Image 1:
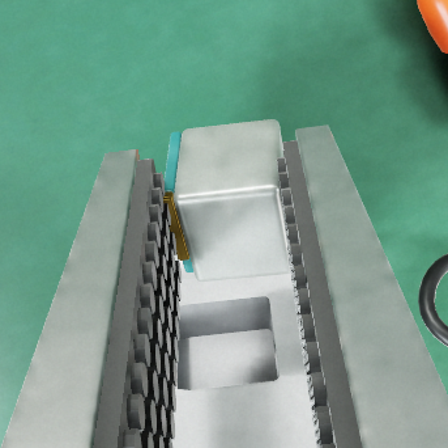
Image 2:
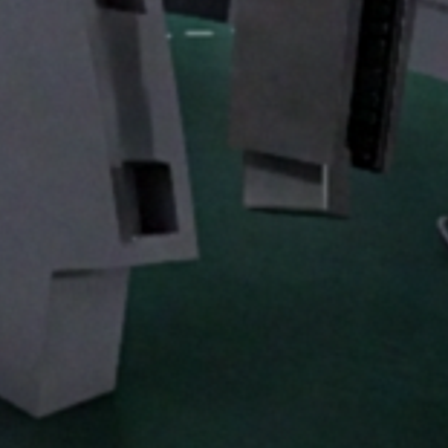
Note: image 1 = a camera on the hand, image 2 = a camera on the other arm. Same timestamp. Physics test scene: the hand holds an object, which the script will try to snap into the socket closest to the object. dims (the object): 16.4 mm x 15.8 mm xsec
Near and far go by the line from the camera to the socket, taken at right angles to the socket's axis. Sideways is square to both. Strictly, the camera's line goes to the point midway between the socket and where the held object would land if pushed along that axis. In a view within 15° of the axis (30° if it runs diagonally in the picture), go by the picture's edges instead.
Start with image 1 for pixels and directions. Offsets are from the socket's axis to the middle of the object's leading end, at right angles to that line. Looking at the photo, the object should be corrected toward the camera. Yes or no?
No

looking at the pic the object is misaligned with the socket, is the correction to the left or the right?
to the left

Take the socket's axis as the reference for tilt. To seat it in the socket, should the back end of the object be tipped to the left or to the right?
right

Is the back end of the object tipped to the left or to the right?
left

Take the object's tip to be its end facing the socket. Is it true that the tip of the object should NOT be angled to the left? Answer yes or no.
no

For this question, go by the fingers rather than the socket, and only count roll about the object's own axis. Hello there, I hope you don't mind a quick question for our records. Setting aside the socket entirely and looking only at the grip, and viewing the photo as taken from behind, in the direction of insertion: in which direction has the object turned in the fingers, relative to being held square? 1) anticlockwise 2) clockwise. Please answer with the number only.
2

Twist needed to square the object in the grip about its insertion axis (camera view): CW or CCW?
CCW

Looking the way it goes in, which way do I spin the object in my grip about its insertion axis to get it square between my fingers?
Counterclockwise

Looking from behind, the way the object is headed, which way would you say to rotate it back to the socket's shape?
Counterclockwise.

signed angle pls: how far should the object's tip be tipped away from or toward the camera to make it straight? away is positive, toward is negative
+3°

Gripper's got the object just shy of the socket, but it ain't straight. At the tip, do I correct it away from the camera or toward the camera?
Away
